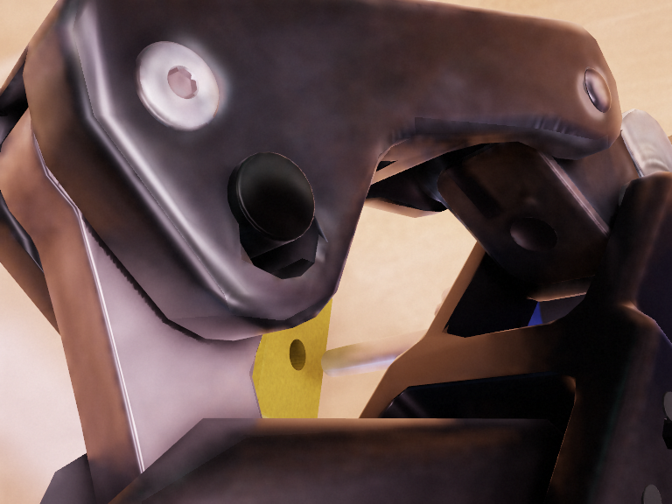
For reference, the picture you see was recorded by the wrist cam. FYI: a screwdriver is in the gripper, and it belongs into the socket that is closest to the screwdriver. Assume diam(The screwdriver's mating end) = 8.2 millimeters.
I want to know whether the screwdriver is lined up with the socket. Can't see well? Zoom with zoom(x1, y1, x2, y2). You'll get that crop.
zoom(240, 280, 440, 480)
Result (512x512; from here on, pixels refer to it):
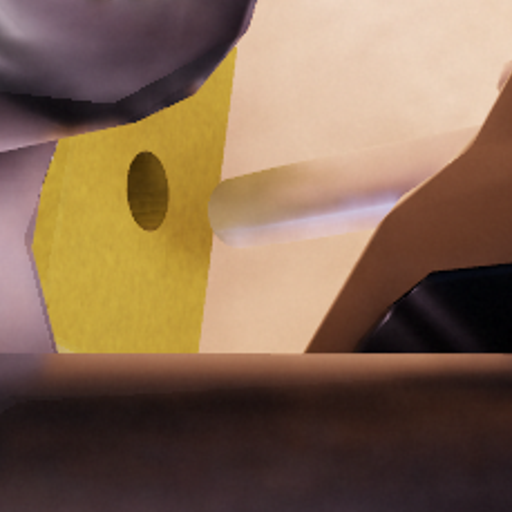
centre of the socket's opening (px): [148, 191]
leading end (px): [235, 212]
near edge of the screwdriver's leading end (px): [207, 216]
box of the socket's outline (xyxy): [126, 150, 168, 231]
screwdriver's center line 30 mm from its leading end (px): [425, 178]
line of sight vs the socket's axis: 59°
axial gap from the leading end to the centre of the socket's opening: 11.1 mm
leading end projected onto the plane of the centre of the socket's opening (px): [148, 218]
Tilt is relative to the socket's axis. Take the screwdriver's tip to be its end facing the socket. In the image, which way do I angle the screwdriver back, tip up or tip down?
Tip up
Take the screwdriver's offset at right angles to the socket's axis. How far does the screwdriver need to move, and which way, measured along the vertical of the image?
3.0 mm toward the top
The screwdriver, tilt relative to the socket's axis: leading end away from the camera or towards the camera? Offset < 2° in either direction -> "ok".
away
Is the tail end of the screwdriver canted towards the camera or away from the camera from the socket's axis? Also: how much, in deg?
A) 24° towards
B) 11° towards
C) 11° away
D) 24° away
A
